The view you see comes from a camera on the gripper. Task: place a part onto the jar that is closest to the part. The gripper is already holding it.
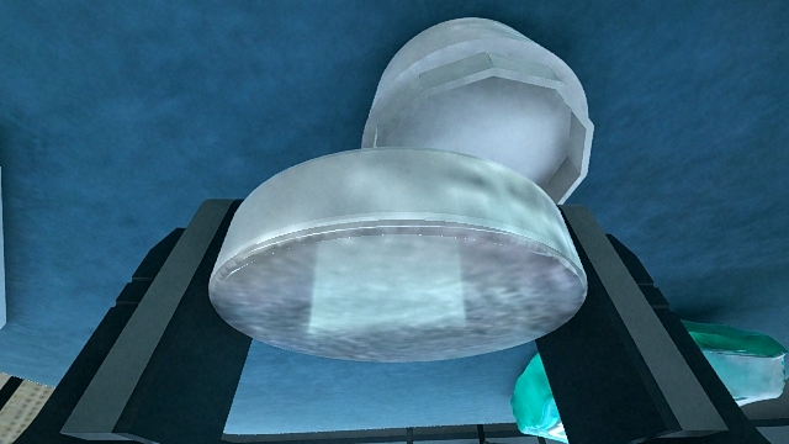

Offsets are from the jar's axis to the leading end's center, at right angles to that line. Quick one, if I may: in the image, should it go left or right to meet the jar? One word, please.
right

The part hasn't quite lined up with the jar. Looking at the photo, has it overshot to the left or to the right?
It has overshot to the left.

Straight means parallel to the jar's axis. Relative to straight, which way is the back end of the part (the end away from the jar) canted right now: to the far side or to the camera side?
Far side

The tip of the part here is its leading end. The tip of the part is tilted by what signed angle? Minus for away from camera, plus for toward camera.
+7°

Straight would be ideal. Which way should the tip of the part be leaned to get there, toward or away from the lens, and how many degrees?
Away from the lens, 7°
